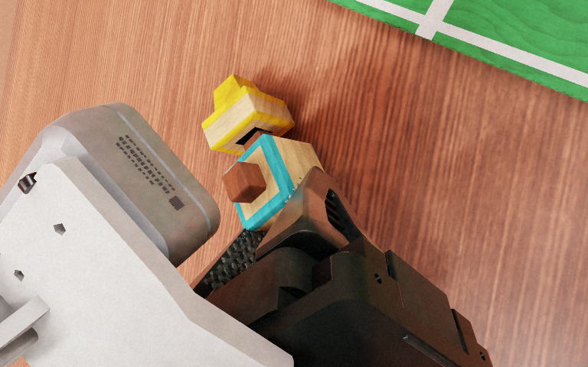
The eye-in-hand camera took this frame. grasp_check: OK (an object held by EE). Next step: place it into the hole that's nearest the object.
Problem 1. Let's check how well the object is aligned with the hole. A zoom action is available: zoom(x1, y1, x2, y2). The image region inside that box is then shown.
zoom(190, 90, 340, 240)
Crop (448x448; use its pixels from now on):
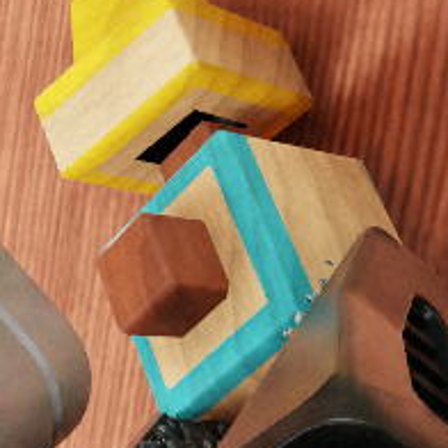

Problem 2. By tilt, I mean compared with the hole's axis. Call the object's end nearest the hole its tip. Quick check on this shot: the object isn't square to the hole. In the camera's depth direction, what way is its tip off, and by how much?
Away from the camera, 5°

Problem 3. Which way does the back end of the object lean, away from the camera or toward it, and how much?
Toward the camera, 5 degrees.

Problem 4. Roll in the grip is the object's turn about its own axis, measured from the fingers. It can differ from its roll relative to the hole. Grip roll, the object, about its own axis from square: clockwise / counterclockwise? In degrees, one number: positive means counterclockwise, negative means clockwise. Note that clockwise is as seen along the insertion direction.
6

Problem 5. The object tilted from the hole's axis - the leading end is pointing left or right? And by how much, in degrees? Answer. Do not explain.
0 degrees

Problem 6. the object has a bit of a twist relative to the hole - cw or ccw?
ccw

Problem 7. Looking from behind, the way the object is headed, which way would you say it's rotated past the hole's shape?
Counterclockwise.

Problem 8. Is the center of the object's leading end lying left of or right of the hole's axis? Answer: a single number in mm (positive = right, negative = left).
1.9

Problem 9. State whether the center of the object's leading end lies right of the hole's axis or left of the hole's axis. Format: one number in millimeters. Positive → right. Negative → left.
1.9

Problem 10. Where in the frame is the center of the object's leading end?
[207, 145]

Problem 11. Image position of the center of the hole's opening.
[192, 142]

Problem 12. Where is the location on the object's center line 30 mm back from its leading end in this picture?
[273, 302]

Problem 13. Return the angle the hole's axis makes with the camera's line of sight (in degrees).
62 degrees

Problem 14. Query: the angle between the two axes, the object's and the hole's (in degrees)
5 degrees
